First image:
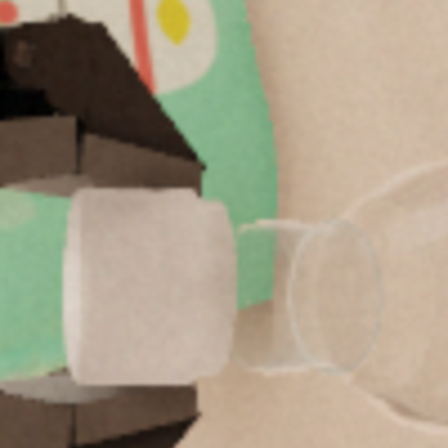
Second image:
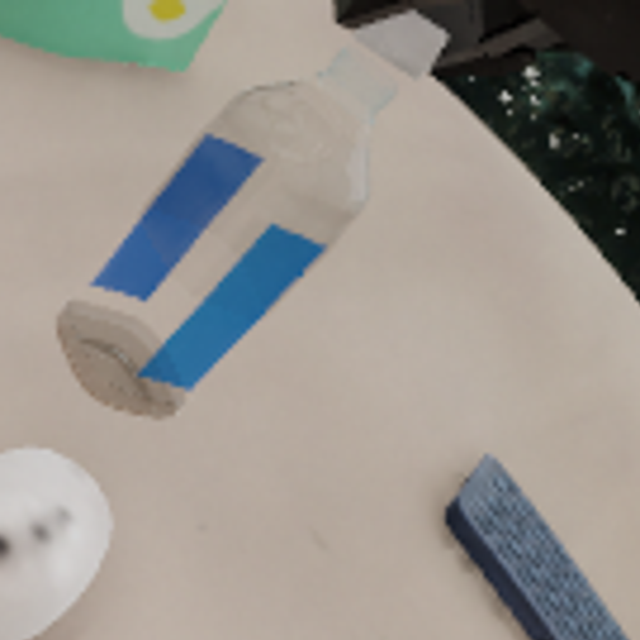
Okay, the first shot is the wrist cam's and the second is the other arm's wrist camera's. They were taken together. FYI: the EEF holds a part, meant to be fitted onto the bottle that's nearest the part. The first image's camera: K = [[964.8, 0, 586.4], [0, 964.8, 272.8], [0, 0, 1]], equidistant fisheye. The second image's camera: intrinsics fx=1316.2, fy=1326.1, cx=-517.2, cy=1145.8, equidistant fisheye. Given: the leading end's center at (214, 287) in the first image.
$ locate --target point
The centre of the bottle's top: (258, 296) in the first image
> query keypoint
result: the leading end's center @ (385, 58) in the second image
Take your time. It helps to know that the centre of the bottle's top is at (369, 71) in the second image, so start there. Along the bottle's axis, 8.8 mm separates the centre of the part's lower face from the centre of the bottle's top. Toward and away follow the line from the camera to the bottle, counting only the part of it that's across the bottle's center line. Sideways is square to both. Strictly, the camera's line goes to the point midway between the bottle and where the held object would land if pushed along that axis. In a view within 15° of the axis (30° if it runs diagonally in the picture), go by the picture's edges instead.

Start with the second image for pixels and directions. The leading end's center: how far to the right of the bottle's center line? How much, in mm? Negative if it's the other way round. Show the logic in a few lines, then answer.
Leading end at (385, 58), bottle at (369, 71)
Gap along the axis ≈ 8.8 mm
Pushed straight on, it lands at (372, 73)
Its miss has a component of 3.7 px to the right
Scale that way ≈ 2.72 px/mm
Offset = 3.7 / 2.72 = 1.4 mm
=> 1.4
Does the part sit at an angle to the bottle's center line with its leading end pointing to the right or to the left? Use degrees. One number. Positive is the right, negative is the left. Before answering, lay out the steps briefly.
Leading end at (385, 58)
20 mm back along its center line: (407, 19)
If it were straight, that would be at (414, 25)
The difference has a component of 8.7 px to the left
At about 2.79 px/mm, that's 8.7 / 2.79 = 3.1 mm
Its rear end leans asin(3.1 / 20) = 9° that way, so its leading end points to the right
=> 9
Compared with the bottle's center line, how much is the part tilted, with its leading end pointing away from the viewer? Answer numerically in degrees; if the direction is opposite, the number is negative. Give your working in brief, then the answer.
If it were straight, the part would be seen about 77° from end-on
It's seen about 88° from end-on
Its rear end leans 88 - 77 = 11° away from the viewer, so its leading end points toward the viewer
=> -11
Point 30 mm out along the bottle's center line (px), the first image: (98, 297)
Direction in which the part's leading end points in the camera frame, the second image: [-0.18, 0.43, 0.88]
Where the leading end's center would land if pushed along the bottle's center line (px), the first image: (258, 287)
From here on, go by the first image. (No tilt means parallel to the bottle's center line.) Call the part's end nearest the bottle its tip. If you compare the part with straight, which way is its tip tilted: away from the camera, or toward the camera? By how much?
Toward the camera, 14 degrees
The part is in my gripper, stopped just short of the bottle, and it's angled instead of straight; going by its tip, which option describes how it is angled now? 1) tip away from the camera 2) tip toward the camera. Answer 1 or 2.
2
